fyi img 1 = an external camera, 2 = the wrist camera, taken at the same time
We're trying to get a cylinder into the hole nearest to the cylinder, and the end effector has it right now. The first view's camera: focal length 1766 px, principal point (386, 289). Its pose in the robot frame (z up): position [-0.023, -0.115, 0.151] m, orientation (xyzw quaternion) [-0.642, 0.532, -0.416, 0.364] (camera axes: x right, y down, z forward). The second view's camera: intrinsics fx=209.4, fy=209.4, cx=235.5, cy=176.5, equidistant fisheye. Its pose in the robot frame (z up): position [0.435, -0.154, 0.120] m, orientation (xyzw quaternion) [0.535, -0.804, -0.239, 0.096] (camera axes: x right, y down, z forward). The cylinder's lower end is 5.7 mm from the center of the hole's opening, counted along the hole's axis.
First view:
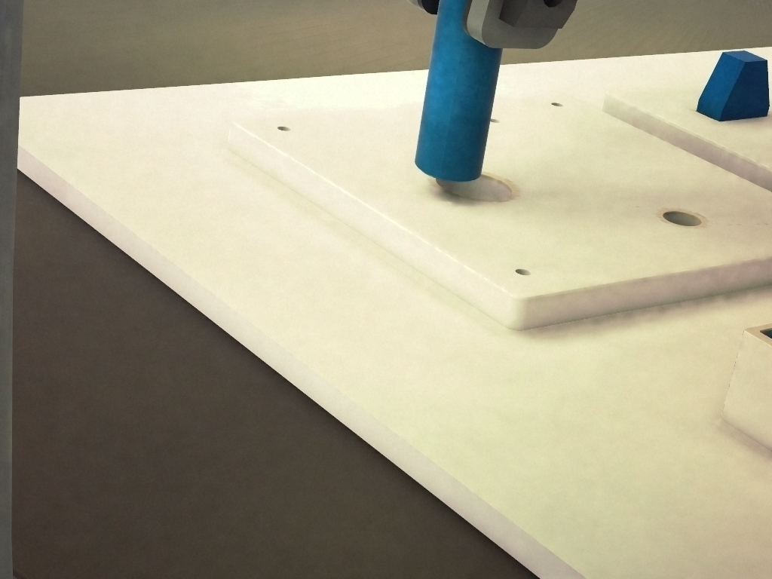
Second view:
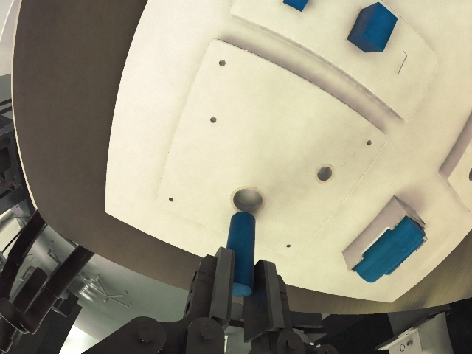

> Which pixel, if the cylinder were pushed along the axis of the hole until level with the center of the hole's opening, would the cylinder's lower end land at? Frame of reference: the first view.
(443, 193)
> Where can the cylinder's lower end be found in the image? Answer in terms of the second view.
(243, 220)
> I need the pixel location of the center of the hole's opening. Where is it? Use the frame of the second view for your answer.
(247, 200)
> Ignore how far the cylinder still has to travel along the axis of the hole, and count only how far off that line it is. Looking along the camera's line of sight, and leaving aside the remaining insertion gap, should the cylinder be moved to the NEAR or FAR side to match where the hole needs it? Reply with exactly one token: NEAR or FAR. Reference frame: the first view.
FAR
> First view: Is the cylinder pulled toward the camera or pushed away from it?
pulled
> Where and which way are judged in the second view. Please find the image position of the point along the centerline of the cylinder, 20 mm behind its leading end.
(241, 244)
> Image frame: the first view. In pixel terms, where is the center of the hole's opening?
(474, 184)
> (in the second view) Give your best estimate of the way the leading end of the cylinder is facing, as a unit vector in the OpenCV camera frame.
[0.09, -0.51, 0.85]
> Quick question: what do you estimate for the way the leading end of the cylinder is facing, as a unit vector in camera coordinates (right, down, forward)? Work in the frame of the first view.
[-0.14, 0.90, 0.42]
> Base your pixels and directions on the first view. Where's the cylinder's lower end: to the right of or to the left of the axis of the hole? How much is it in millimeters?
7 mm left
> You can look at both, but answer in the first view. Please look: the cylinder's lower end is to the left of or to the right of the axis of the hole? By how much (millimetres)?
7 mm left
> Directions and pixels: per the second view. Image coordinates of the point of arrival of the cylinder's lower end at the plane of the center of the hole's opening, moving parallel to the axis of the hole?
(243, 214)
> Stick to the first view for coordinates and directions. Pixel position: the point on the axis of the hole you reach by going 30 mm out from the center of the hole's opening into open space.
(496, 61)
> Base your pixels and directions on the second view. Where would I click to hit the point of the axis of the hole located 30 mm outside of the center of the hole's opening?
(244, 235)
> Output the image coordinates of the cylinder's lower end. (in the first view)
(447, 170)
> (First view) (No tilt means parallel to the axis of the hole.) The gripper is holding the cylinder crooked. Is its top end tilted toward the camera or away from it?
toward
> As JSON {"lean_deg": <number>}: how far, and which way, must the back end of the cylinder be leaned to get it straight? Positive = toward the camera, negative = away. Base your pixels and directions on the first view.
{"lean_deg": -2}
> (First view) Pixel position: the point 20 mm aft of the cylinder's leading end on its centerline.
(461, 87)
